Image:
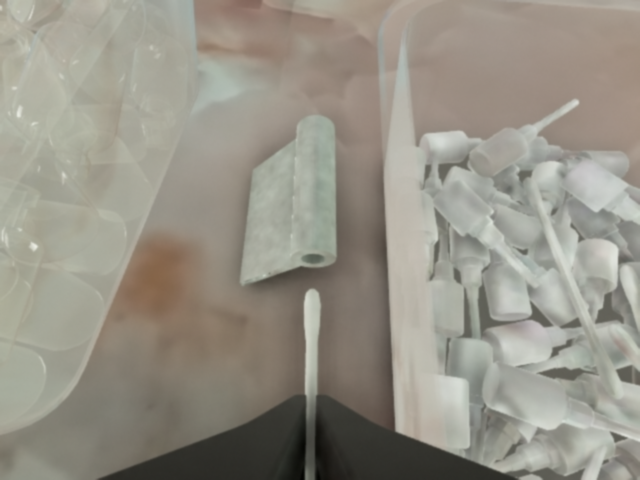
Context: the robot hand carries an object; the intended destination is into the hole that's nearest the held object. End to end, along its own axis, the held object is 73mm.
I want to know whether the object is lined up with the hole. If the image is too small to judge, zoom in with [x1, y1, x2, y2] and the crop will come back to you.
[230, 200, 440, 410]
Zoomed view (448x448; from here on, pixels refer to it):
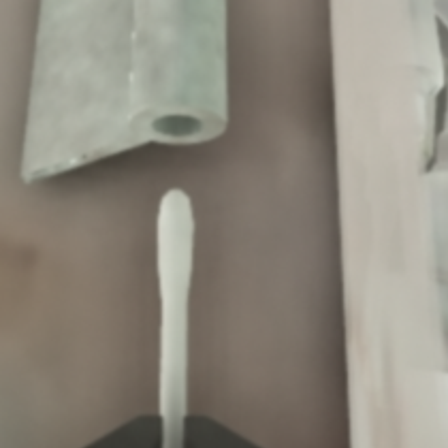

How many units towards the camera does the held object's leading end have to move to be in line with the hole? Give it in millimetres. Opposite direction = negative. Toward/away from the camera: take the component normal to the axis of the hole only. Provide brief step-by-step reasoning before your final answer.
Leading end at [175, 190], hole at [177, 125]
Gap along the axis ≈ 9.9 mm
Pushed straight in, it lands at [177, 115]
Its miss has a component of 10.7 px towards the camera
Scale that way ≈ 3.15 px/mm
Offset = 10.7 / 3.15 = 3.4 mm
=> -3.4

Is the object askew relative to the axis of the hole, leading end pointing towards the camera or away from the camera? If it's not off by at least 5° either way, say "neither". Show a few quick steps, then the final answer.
If it were straight, the object would be seen about 71° from end-on
It's seen about 79° from end-on
Its tail end leans 79 - 71 = 8° away from the camera, so its leading end points towards the camera
=> towards

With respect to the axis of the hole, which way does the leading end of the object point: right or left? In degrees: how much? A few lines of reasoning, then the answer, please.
Leading end at [175, 190]
20 mm back along its center line: [173, 367]
If it were straight, that would be at [172, 366]
The difference has a component of 1.5 px right
At about 9.09 px/mm, that's 1.5 / 9.09 = 0.2 mm
Its tail end leans asin(0.2 / 20) = 1° that way, so its leading end points left
=> 1° left
